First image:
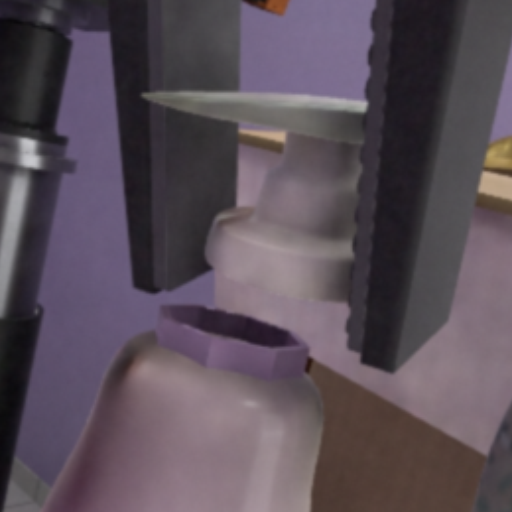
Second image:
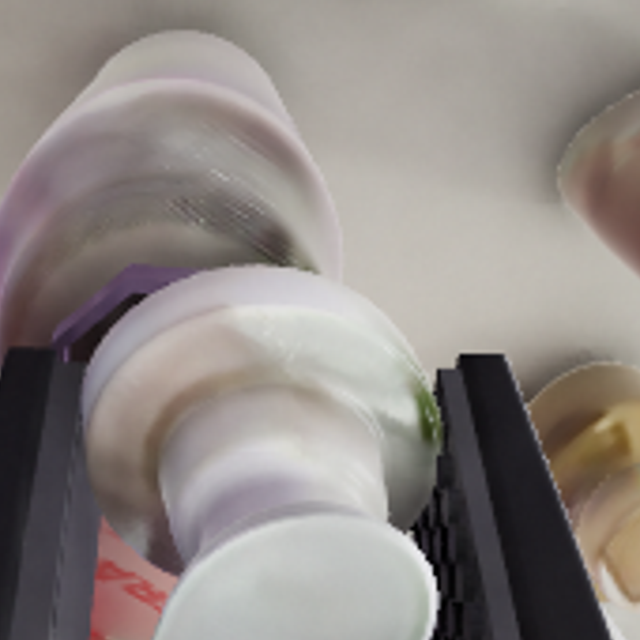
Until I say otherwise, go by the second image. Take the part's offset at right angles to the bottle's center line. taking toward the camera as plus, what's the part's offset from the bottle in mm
+2.9 mm
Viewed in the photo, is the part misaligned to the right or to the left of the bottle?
Right
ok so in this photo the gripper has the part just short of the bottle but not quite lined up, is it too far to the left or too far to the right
too far to the right
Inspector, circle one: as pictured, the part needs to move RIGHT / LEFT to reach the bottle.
Left
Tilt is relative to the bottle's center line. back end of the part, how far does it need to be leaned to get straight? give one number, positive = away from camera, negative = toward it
-11°
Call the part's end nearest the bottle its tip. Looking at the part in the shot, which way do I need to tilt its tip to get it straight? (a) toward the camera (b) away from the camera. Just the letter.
b
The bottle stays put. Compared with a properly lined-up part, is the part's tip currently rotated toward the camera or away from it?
The tip is rotated 11° toward the camera.
